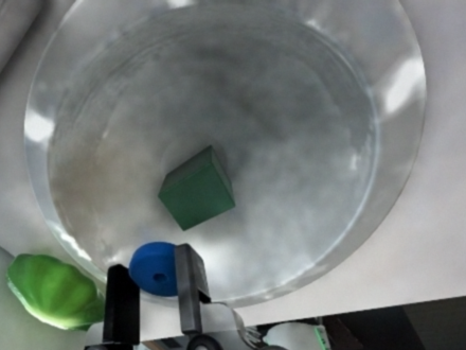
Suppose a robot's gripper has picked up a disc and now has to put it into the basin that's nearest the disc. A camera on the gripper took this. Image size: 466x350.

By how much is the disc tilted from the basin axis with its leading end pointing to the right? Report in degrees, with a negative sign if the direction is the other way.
1
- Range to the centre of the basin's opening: 10.9 cm
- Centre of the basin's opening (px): [189, 220]
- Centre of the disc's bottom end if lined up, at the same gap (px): [188, 232]
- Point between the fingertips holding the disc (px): [154, 261]
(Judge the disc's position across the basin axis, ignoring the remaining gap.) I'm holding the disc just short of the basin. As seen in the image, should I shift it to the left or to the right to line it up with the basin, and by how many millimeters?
To the right, 10.7 mm
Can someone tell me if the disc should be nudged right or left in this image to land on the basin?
It should be nudged right.
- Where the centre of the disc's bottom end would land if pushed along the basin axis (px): [165, 252]
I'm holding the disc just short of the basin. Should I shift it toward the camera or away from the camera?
I should shift it toward the camera.
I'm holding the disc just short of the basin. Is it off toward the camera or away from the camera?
It's off away from the camera.
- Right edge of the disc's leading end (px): [195, 269]
